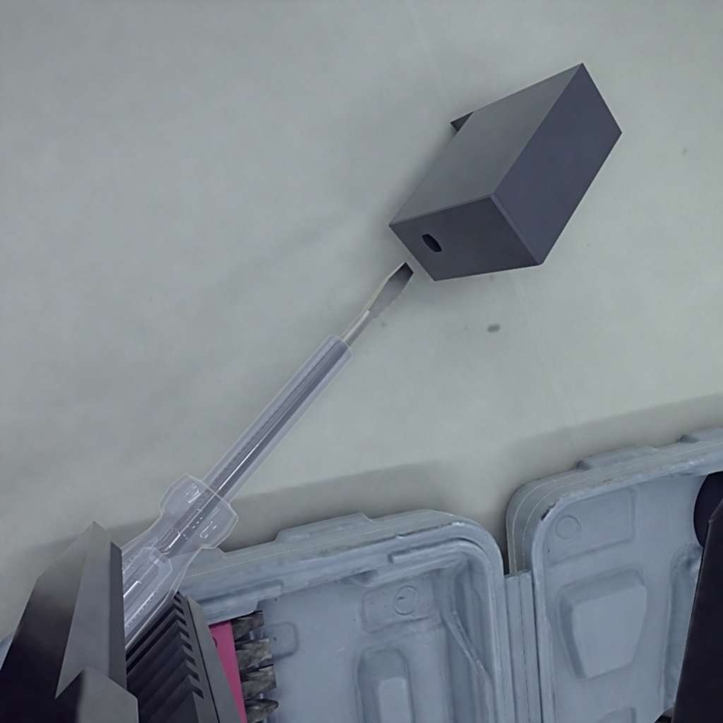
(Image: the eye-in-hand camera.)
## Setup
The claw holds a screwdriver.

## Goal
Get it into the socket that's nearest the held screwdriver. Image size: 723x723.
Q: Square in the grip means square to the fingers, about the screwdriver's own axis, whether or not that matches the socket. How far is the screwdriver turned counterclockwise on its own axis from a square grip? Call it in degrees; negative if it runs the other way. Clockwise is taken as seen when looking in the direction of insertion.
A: -8

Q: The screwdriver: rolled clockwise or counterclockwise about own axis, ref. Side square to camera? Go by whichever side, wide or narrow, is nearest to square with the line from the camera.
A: Clockwise
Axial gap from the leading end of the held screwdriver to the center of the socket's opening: 6.5 mm

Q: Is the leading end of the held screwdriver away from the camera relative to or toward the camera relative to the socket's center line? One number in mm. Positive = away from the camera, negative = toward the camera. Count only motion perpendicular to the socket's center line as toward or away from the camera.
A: 2.3

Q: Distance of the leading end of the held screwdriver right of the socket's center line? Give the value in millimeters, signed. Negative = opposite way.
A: -1.0
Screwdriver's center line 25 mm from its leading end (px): (335, 353)
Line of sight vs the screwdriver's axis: 61°
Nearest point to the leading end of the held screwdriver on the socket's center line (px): (416, 265)
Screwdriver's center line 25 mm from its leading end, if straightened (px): (343, 358)
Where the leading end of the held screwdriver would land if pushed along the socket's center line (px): (424, 245)
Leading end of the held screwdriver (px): (408, 267)
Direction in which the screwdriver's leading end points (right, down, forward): [0.60, -0.72, 0.35]
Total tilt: 5°
